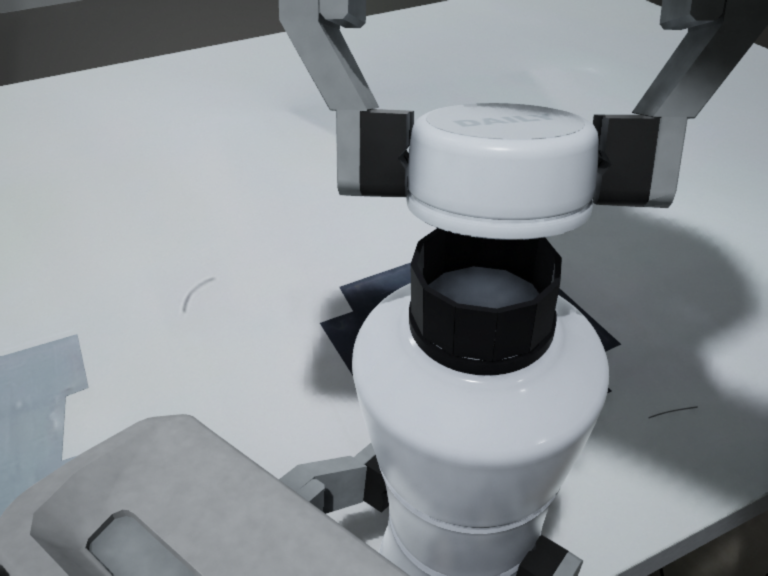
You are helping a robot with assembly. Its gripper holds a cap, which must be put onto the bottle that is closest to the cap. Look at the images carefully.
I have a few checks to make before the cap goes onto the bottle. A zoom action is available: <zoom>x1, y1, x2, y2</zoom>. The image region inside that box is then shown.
<zoom>330, 60, 670, 400</zoom>
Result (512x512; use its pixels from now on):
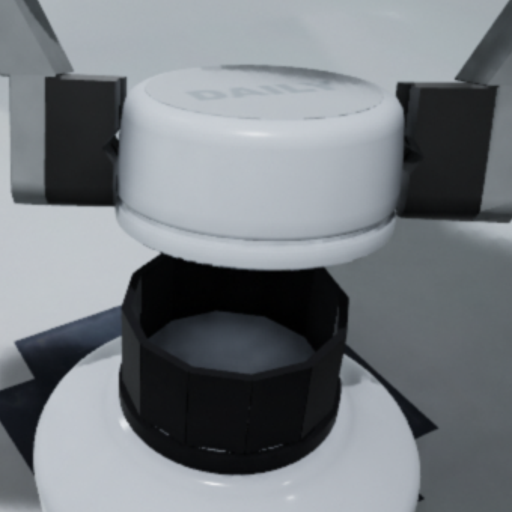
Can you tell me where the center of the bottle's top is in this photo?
(235, 302)
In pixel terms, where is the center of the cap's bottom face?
(251, 218)
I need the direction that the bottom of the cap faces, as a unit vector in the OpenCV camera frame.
[0.00, 0.89, 0.46]
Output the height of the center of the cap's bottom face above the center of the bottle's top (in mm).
12.4 mm
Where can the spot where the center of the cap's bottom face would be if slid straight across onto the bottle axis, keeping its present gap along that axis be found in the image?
(240, 235)
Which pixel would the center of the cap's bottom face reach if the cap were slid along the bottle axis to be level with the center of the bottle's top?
(245, 285)
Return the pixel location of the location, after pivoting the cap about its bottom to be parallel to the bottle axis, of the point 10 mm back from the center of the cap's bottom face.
(257, 158)
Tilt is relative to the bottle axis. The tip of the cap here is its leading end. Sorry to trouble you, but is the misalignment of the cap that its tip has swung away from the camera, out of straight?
No
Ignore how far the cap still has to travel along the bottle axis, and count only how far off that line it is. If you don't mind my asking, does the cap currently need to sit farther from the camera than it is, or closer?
closer
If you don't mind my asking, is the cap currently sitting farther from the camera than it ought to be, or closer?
farther
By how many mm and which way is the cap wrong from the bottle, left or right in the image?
1.3 mm right
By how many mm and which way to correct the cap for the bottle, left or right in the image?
1.3 mm left
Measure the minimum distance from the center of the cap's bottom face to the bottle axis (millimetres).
4.8 mm
